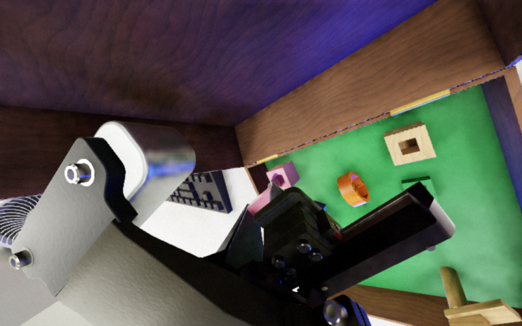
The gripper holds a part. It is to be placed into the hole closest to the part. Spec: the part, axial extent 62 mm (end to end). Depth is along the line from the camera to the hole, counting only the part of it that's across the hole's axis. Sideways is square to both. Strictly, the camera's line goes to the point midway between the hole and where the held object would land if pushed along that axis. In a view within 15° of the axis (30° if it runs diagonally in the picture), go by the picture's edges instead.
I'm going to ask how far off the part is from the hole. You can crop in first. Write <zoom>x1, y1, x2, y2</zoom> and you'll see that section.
<zoom>220, 130, 320, 230</zoom>
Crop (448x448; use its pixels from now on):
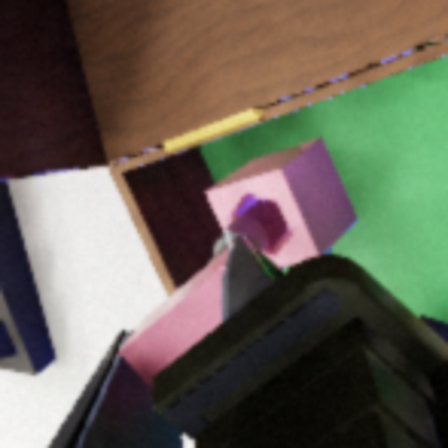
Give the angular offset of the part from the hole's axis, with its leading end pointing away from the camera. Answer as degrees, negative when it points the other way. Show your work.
If it were straight, the part would be seen about 40° from end-on
It's seen about 20° from end-on
Its back end leans 40 - 20 = 20° closer to the camera, so its leading end points farther from the camera
Final answer: 20
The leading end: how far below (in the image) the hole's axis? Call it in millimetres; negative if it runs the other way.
0.1
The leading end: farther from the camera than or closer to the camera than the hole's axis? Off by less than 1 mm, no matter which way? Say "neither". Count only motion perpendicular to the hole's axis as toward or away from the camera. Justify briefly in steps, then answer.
Leading end at (246, 237), hole at (260, 224)
Gap along the axis ≈ 3.0 mm
Pushed straight in, it lands at (251, 232)
Its miss has a component of 12.5 px farther from the camera
Scale that way ≈ 2.9 px/mm
Offset = 12.5 / 2.9 = 4.3 mm
Final answer: Farther
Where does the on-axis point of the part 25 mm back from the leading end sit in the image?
(227, 268)
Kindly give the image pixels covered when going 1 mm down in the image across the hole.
3.8
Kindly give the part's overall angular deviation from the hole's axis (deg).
21
